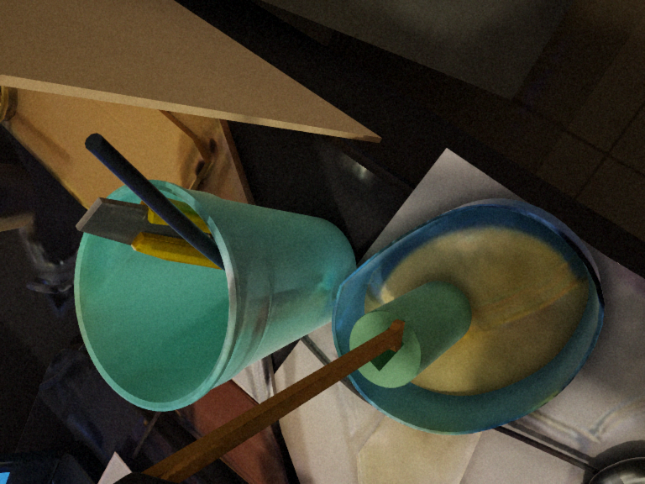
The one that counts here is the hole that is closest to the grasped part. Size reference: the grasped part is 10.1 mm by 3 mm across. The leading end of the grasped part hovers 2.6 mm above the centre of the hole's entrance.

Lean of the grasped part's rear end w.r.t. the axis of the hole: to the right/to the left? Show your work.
Leading end at (398, 333)
50 mm back along its center line: (310, 388)
If it were straight, that would be at (323, 382)
The difference has a component of 13.9 px to the left
At about 3.3 px/mm, that's 13.9 / 3.3 = 4.2 mm
Its rear end leans asin(4.2 / 50) = 5° that way, so its leading end points to the right
Answer: Left

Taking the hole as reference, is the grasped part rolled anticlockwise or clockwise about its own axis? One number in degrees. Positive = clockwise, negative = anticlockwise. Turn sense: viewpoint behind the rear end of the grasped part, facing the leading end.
-29

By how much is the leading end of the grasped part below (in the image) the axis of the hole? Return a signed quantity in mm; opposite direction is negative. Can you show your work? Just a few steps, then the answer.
Leading end at (398, 333), hole at (384, 349)
Gap along the axis ≈ 2.6 mm
Pushed straight in, it lands at (401, 331)
Its miss has a component of 20.6 px toward the top of the picture
Scale that way ≈ 2.81 px/mm
Offset = 20.6 / 2.81 = 7.3 mm
Answer: -7.3

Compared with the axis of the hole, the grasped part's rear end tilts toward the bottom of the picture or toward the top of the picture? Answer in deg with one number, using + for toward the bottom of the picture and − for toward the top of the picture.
3

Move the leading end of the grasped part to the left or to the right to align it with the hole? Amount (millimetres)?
Left, 6.6 mm

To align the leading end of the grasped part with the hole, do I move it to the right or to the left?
Left
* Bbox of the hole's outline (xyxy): [363, 327, 404, 371]
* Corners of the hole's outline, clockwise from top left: (388, 327), (404, 343), (379, 371), (363, 355)
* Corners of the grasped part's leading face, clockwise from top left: (397, 318), (405, 321), (400, 348), (392, 345)
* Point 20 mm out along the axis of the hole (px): (357, 367)
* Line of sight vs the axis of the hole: 30°
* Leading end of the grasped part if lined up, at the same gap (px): (380, 351)
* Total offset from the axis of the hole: 9.9 mm
